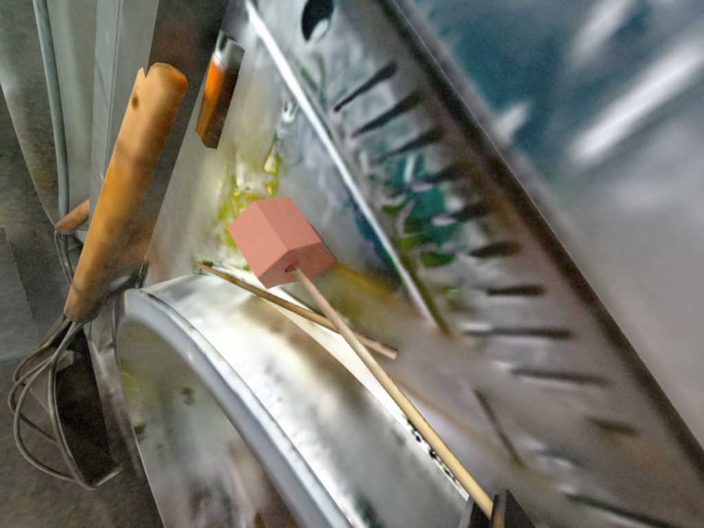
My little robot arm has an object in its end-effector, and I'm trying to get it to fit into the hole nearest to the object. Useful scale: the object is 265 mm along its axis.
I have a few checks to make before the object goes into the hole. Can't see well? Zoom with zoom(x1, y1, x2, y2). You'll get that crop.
zoom(240, 230, 340, 330)
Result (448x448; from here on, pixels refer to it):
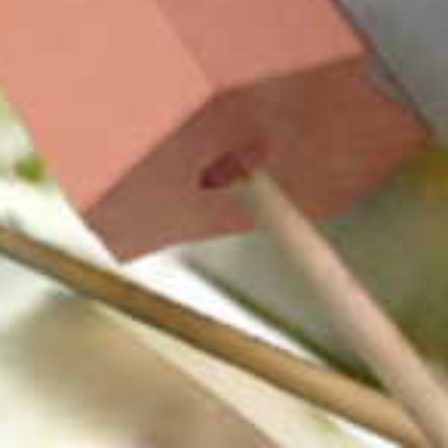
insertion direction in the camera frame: [-0.57, -0.78, 0.24]
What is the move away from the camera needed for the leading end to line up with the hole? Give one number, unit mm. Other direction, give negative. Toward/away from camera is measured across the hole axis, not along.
0
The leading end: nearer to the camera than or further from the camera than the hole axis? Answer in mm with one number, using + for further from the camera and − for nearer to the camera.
0
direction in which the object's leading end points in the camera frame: [-0.65, -0.74, 0.17]
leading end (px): (245, 176)
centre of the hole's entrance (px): (237, 163)
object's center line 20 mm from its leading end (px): (356, 313)
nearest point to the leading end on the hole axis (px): (245, 175)
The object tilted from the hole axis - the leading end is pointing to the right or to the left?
left
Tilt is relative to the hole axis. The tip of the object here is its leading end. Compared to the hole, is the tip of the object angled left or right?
Left.
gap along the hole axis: 2 mm
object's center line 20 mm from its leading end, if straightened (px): (341, 323)
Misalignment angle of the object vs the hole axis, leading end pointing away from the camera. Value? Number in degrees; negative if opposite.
-3
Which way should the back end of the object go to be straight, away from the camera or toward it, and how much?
Toward the camera, 3 degrees.
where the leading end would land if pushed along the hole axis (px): (238, 164)
